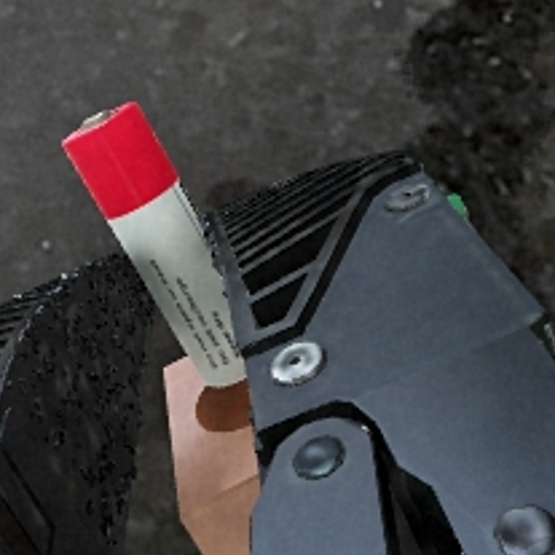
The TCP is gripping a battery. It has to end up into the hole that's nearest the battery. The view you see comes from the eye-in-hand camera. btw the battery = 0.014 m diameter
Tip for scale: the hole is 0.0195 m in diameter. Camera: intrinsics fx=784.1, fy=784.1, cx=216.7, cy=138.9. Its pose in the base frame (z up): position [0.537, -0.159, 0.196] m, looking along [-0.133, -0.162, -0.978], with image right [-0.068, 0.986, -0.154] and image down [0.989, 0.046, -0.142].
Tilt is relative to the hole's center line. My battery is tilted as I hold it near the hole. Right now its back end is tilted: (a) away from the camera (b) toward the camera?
a

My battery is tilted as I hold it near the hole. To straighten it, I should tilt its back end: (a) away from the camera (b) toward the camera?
b

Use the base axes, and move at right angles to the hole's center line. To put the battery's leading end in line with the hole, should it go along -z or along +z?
+z

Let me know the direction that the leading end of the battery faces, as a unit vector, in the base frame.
[0.79, 0.48, -0.37]

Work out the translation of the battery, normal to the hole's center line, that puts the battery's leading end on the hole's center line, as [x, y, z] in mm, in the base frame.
[1.4, -0.6, 1.8]

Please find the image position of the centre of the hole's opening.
[244, 389]

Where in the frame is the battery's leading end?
[238, 361]

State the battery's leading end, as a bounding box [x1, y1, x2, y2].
[203, 336, 274, 388]

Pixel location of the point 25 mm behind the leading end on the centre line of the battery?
[169, 243]

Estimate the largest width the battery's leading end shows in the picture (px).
80

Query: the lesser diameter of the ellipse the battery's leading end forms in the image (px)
35

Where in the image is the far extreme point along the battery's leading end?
[230, 347]

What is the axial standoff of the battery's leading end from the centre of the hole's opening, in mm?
4

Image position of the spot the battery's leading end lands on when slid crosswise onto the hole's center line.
[233, 371]

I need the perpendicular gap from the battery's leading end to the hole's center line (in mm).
2
